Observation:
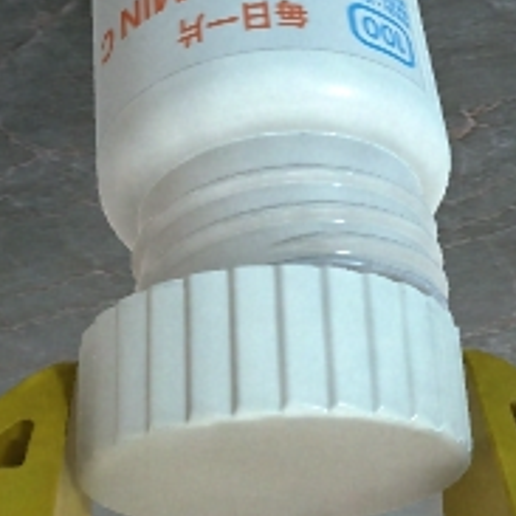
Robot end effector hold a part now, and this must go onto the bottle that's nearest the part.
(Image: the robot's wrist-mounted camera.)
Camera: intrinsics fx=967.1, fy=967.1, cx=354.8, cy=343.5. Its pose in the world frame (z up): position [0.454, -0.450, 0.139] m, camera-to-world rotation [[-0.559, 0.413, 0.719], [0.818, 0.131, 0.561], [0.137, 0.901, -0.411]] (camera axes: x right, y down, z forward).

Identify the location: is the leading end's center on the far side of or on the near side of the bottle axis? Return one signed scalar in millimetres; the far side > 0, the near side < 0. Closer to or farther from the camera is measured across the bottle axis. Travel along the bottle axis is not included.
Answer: -3.2
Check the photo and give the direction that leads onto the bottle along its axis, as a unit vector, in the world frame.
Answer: [0.00, 0.00, -1.00]
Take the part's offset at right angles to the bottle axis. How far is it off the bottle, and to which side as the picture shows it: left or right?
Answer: 3.0 mm to the left
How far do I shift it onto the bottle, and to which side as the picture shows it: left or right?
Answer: 3.0 mm to the right
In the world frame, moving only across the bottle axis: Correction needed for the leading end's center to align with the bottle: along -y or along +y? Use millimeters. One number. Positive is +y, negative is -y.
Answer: 4.2
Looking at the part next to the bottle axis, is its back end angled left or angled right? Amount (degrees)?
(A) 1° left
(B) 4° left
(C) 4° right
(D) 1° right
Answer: B
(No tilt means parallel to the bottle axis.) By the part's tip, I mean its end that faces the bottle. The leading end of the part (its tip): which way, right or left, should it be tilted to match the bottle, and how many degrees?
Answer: Left, 4°
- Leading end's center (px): (272, 355)
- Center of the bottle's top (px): (297, 343)
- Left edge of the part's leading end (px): (84, 367)
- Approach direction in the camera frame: [-0.14, -0.90, 0.41]
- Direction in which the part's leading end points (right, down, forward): [-0.08, -0.91, 0.41]
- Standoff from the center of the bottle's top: 2.5 mm
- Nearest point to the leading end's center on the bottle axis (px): (300, 363)
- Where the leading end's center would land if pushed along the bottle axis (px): (270, 335)
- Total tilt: 4°
